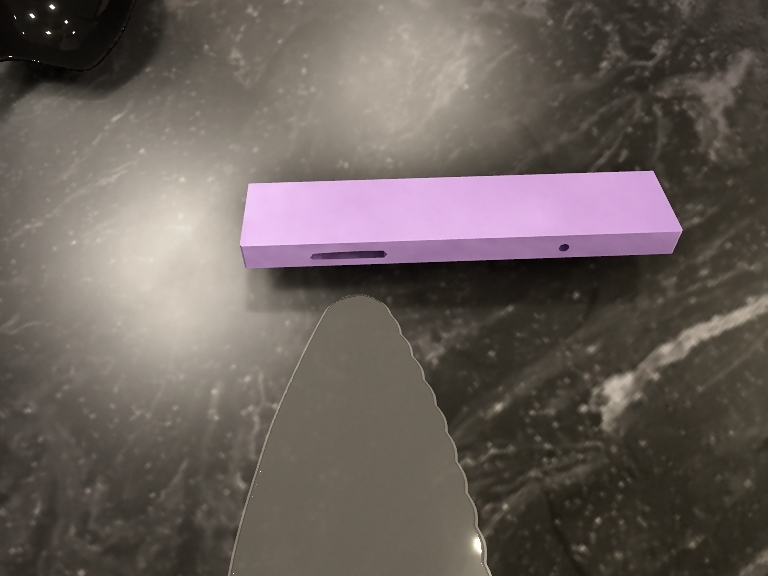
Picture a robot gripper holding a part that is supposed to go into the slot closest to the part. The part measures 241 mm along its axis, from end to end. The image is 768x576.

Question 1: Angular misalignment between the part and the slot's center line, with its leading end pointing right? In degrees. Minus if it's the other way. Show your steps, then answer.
Leading end at (356, 293)
50 mm back along its center line: (358, 435)
If it were straight, that would be at (359, 434)
The difference has a component of 1.3 px left
At about 3.76 px/mm, that's 1.3 / 3.76 = 0.3 mm
Its back end leans asin(0.3 / 50) = 0° that way
Answer: 0
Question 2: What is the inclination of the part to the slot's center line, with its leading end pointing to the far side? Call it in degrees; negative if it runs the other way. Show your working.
If it were straight, the part would be seen about 49° from end-on
It's seen about 49° from end-on
Its back end leans 49 - 49 = 0°
Answer: 0
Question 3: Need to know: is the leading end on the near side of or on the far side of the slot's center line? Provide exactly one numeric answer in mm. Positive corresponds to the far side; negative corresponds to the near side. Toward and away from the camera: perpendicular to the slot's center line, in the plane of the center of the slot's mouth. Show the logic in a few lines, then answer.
Leading end at (356, 293), slot at (348, 255)
Gap along the axis ≈ 8.7 mm
Pushed straight in, it lands at (356, 273)
Its miss has a component of 18.4 px to the far side
Scale that way ≈ 2.17 px/mm
Offset = 18.4 / 2.17 = 8.5 mm
Answer: 8.5
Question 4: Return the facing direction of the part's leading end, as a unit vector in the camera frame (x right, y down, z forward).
[-0.04, -0.75, 0.66]
